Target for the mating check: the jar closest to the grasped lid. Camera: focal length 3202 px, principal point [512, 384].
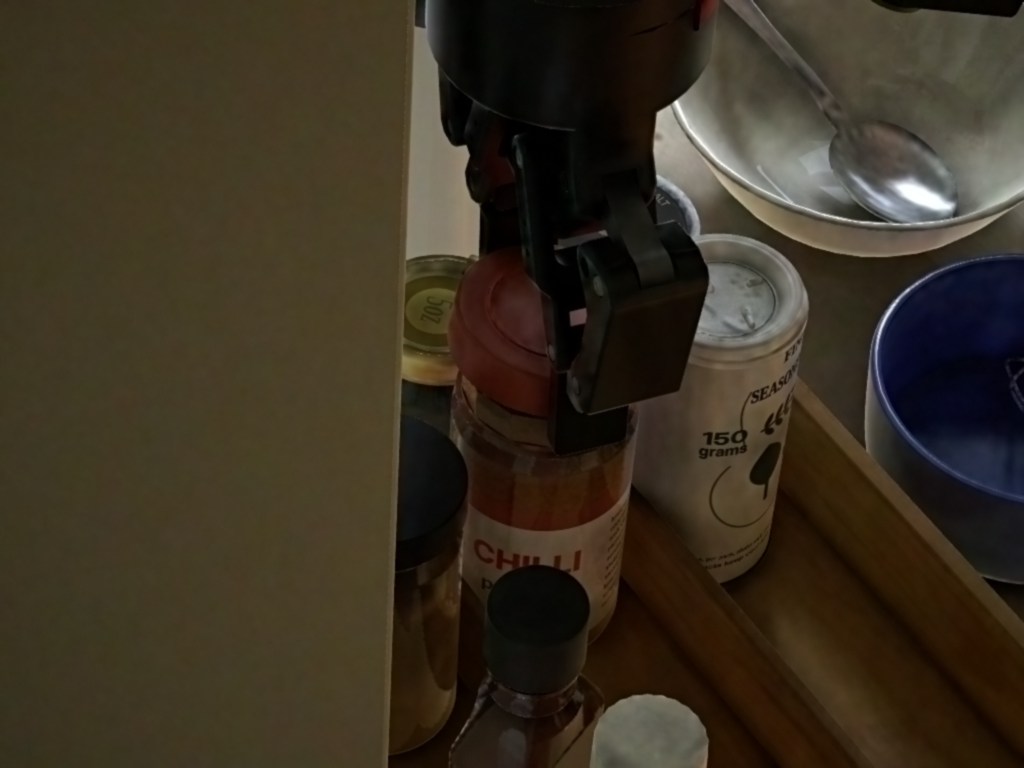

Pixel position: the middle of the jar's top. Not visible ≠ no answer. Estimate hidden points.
[549, 356]
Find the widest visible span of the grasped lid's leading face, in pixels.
195 px
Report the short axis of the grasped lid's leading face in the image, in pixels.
135 px
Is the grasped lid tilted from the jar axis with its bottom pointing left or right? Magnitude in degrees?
left, 8°
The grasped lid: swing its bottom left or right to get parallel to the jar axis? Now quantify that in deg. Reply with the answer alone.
right, 8°
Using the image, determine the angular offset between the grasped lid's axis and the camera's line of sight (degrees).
46°
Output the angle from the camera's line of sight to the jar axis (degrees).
42°
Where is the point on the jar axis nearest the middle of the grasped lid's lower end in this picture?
[550, 344]
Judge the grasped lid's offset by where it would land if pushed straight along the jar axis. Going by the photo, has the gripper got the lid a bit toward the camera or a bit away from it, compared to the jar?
A bit toward the camera, 1.1 mm.
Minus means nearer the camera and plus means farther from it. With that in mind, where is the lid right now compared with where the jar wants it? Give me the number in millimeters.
-1.1 mm
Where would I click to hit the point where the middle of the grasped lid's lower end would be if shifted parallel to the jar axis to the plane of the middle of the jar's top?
[542, 358]
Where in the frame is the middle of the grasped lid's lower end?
[543, 346]
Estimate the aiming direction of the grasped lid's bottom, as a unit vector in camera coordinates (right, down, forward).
[-0.18, 0.69, 0.70]
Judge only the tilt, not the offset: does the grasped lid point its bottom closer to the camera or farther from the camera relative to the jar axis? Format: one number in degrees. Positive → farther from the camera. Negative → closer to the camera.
-3
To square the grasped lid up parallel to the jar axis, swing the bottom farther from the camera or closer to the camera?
farther
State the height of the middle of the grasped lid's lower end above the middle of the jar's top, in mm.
5.0 mm
